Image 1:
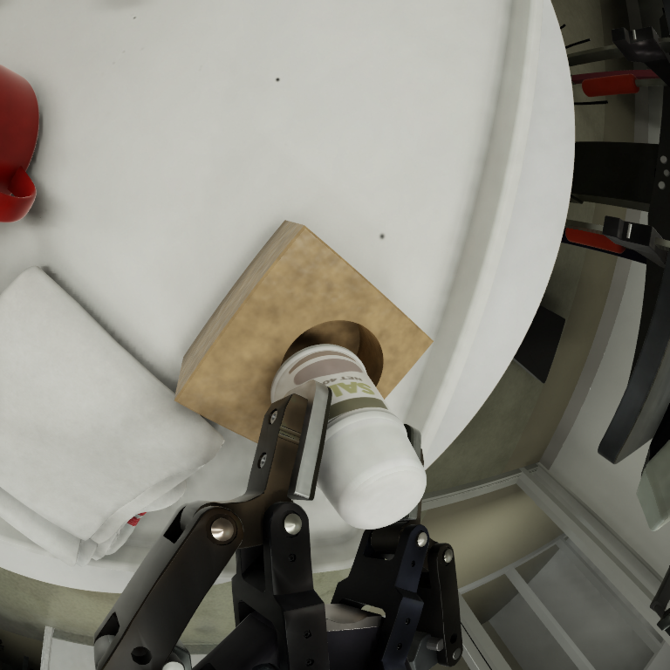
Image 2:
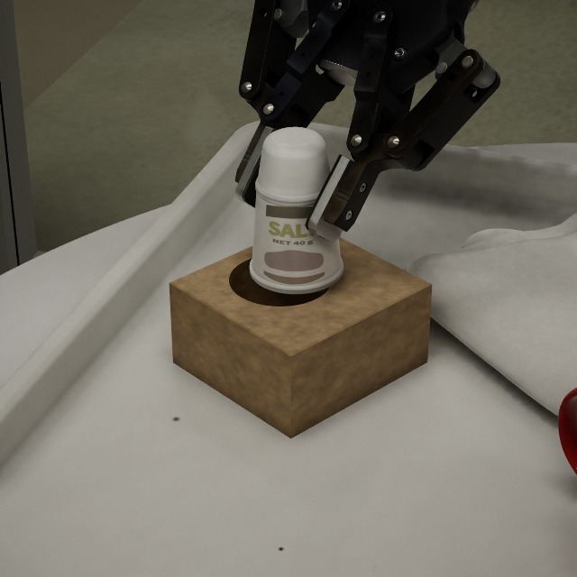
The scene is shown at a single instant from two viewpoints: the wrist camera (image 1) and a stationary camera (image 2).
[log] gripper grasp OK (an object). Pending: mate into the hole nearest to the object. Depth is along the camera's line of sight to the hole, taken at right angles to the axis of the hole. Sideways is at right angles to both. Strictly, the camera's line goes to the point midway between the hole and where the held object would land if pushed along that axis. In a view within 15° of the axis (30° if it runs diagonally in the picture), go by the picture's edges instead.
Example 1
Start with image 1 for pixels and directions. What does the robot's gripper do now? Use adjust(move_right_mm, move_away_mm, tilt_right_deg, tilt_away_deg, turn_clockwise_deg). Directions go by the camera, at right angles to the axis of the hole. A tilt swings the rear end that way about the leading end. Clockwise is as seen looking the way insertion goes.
adjust(9.7, -3.7, -1, 1, 0)
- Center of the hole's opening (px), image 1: (333, 372)
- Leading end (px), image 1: (319, 390)
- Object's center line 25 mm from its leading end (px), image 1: (337, 420)
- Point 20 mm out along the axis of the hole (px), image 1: (348, 394)
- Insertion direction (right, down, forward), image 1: [-0.30, -0.37, 0.88]
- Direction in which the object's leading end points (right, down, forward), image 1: [-0.32, -0.34, 0.88]
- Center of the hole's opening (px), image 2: (280, 279)
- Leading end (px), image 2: (296, 269)
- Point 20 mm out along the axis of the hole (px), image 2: (280, 243)
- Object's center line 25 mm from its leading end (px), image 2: (295, 225)
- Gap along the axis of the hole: 1.5 mm
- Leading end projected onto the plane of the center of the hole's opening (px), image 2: (296, 272)
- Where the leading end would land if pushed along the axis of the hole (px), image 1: (318, 388)
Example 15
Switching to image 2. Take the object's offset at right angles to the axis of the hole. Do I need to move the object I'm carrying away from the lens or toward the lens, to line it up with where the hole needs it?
I need to move it toward the lens.
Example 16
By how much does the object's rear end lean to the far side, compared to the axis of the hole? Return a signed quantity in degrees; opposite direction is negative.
-1
